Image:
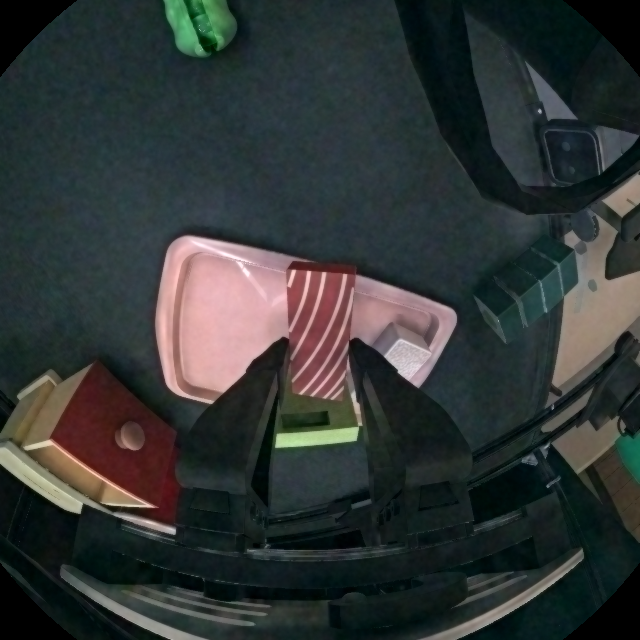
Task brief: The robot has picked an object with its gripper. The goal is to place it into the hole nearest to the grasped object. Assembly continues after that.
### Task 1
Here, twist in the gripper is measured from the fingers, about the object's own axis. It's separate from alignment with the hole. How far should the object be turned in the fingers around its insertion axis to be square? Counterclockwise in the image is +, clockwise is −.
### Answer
11°

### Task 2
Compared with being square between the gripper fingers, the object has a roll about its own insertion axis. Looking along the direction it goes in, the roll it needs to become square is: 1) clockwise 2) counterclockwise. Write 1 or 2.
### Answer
2

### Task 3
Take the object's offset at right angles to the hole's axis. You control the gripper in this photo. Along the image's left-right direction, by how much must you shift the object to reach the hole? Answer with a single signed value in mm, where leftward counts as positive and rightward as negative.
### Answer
+8.2 mm

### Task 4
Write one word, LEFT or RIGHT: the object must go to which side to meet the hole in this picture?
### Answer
LEFT

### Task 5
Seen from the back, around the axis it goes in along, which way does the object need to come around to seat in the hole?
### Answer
Counterclockwise

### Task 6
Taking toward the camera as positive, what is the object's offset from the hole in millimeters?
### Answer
-4.1 mm
